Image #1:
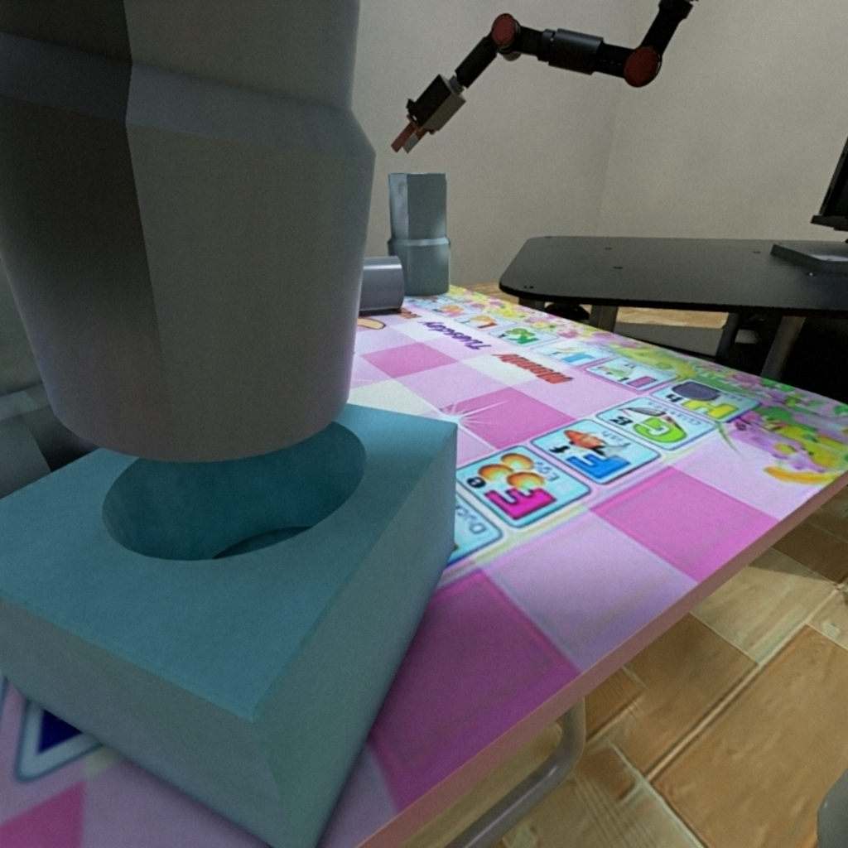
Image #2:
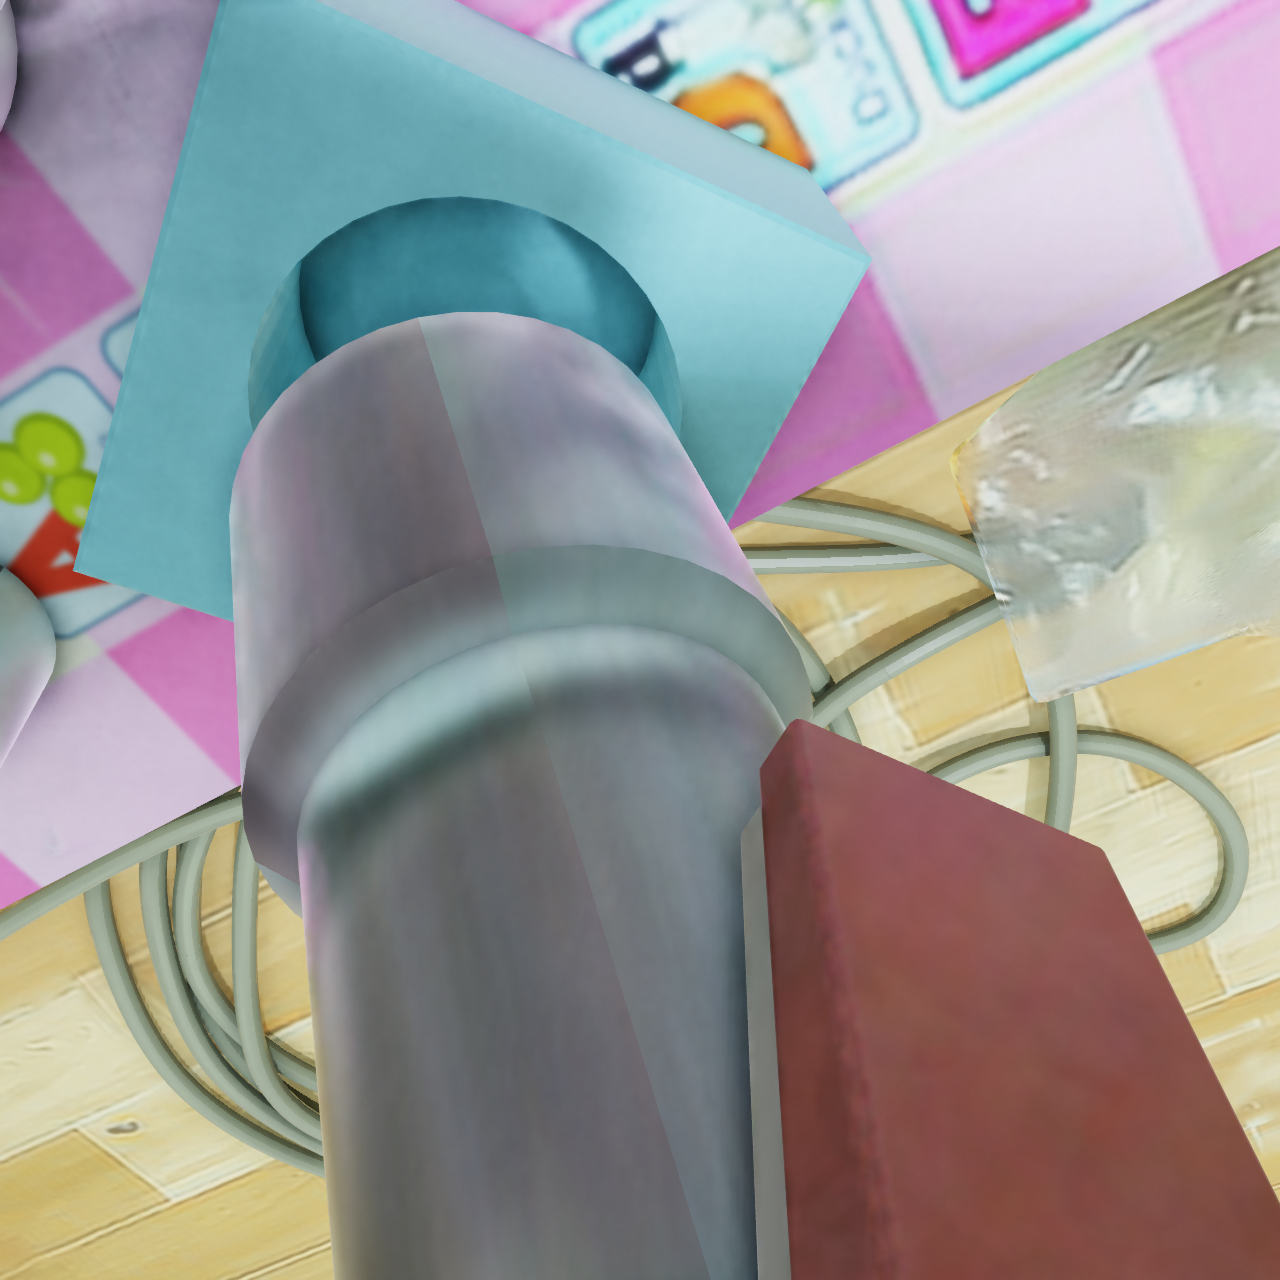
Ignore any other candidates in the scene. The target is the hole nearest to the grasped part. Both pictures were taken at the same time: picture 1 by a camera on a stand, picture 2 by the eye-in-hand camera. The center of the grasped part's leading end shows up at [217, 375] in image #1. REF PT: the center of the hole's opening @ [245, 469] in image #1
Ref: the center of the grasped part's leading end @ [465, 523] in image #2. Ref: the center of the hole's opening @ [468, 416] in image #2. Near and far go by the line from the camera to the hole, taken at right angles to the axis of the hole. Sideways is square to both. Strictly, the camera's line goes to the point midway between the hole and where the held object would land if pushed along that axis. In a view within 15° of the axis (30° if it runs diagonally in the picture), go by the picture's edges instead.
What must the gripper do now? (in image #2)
Tilt the grasped part's tail end 12° left and 4° to the near side, pivoting on its leading end. Shift the grasped part 2.3 mm to the near side. Then slide it straight in.
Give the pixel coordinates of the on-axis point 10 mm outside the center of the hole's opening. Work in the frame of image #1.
[233, 424]
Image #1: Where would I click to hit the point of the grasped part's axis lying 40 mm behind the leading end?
[191, 78]
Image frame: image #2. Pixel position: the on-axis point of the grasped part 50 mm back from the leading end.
[582, 920]
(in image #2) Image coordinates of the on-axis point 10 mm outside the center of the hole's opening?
[464, 455]
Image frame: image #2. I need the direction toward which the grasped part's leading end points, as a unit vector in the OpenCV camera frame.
[-0.26, -0.61, 0.74]
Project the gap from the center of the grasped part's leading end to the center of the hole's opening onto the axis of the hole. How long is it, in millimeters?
20.6 mm
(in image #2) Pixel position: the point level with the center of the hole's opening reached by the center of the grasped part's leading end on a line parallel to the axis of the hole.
[474, 436]
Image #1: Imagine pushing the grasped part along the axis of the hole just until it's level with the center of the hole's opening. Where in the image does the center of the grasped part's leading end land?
[243, 476]
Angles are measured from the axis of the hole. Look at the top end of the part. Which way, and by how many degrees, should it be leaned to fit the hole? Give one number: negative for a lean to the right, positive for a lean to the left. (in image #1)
+8°
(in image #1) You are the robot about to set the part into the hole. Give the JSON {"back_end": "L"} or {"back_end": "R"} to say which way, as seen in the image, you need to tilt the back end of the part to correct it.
{"back_end": "L"}
